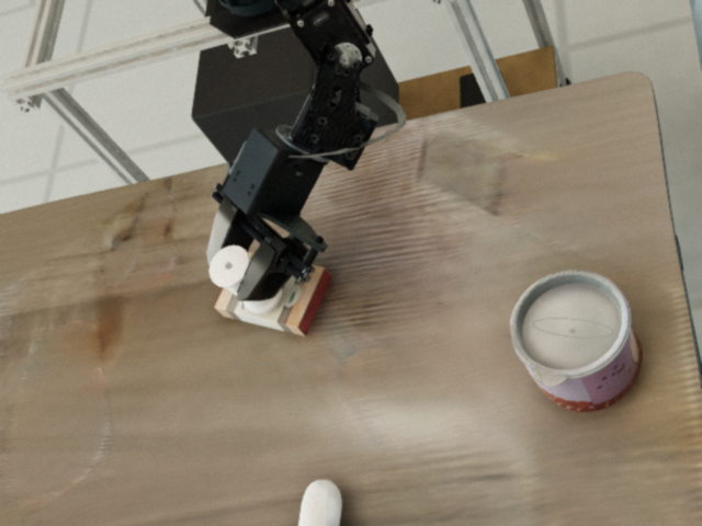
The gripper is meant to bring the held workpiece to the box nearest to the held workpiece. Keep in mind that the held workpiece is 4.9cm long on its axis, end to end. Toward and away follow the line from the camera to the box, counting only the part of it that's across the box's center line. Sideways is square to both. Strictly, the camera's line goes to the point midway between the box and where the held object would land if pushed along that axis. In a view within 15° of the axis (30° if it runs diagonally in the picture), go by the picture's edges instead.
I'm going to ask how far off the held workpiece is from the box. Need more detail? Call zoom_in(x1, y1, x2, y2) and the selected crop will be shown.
zoom_in(130, 190, 320, 380)
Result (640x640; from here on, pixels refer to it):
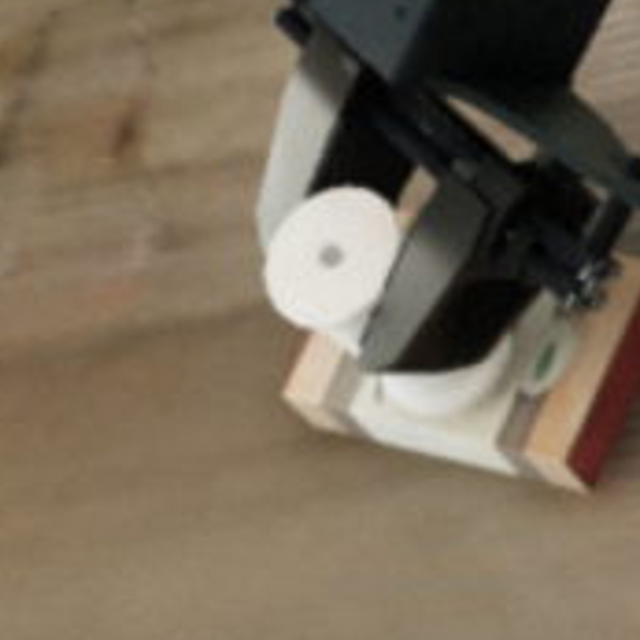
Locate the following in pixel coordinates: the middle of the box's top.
(462, 327)
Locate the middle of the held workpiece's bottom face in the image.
(447, 349)
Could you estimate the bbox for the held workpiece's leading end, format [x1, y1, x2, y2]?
[383, 283, 512, 416]
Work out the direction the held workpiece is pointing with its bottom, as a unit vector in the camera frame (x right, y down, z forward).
[0.39, 0.40, 0.83]
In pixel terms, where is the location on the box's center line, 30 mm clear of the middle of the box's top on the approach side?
(398, 258)
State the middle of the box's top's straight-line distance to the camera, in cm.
74.2 cm
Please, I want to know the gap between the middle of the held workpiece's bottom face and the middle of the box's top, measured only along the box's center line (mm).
5 mm
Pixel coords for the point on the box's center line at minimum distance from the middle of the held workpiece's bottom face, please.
(453, 317)
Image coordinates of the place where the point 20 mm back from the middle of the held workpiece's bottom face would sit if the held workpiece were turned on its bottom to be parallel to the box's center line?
(404, 303)
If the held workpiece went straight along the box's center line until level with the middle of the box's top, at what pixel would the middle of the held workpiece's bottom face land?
(456, 359)
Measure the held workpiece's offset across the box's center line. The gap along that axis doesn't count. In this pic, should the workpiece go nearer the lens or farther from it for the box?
Farther
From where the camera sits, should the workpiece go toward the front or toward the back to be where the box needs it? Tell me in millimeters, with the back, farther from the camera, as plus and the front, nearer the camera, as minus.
+5 mm
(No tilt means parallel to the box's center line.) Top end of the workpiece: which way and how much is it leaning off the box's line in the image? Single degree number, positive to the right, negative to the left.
-5°
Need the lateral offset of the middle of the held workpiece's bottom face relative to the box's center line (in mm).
8 mm
